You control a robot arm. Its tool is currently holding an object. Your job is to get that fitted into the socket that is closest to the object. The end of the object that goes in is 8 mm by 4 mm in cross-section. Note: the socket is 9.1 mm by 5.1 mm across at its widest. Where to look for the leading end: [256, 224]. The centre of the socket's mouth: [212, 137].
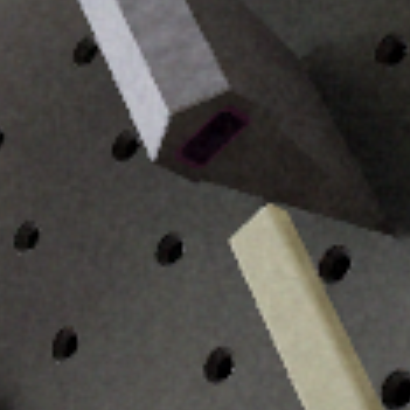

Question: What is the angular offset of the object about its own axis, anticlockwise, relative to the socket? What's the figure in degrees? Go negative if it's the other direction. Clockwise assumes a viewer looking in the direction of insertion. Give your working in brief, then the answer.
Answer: Across its leading end, its midline runs from [235, 244] to [278, 203]
Matched to the socket, that would run from [235, 244] to [278, 204]
So it's rolled about 1° anticlockwise
So: 1
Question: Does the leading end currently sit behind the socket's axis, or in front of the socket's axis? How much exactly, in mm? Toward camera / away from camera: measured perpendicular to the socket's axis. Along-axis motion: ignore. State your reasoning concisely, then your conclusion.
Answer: Leading end at [256, 224], socket at [212, 137]
Gap along the axis ≈ 21.2 mm
Pushed straight in, it lands at [202, 113]
Its miss has a component of 25.8 px toward the viewer
Scale that way ≈ 4.94 px/mm
Offset = 25.8 / 4.94 = 5.2 mm
So: In front, 5.2 mm
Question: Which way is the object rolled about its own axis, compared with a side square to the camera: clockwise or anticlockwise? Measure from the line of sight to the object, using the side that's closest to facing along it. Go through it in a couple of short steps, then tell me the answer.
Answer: Across its leading end, its midline runs from [235, 244] to [278, 203]
Square to the camera, that would run from [228, 237] to [285, 210]
So it's rolled about 27° anticlockwise
So: Anticlockwise
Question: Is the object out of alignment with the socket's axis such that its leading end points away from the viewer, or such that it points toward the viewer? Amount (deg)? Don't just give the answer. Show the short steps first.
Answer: Leading end at [256, 224]
20 mm back along its center line: [311, 340]
If it were straight, that would be at [314, 341]
The difference has a component of 1.7 px toward the viewer
At about 4.83 px/mm, that's 1.7 / 4.83 = 0.4 mm
Its back end leans asin(0.4 / 20) = 1° that way, so its leading end points away from the viewer
So: Away, 1 degree
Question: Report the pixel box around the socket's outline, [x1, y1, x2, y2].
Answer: [177, 108, 247, 165]
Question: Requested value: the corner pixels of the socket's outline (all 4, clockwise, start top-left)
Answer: [177, 153], [223, 108], [247, 122], [201, 165]
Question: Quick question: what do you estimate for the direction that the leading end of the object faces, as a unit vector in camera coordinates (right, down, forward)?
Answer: [-0.35, -0.63, 0.69]
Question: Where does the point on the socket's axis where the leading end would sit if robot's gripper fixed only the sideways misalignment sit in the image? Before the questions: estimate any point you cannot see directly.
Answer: [266, 247]
